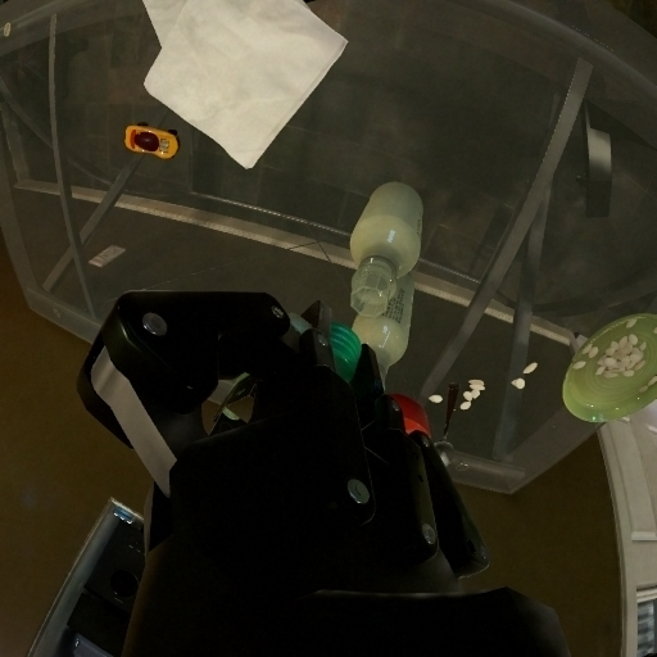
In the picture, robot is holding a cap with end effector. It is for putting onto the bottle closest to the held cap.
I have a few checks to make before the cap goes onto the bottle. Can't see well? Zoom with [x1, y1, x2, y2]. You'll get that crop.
[260, 250, 400, 390]
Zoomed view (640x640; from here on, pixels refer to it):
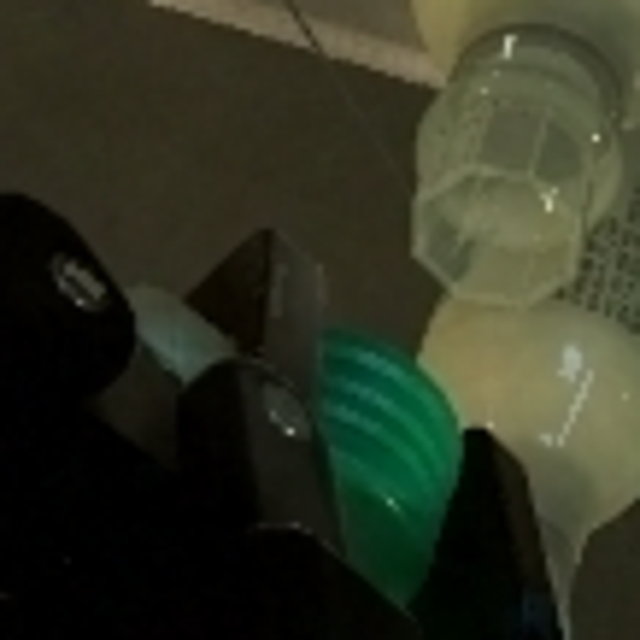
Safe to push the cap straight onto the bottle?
No. Move the cap 9 mm right and 5 mm toward the camera. Then slide it straight on.
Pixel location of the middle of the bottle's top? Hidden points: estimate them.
[495, 237]
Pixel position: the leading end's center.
[337, 423]
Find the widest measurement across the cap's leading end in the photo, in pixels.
258 px
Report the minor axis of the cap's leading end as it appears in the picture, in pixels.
185 px
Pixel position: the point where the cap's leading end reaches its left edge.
[215, 381]
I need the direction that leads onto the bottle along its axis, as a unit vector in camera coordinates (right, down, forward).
[0.26, -0.62, 0.74]
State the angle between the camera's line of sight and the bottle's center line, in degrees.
36°
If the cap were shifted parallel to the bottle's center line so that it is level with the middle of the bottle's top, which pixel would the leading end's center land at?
[405, 243]
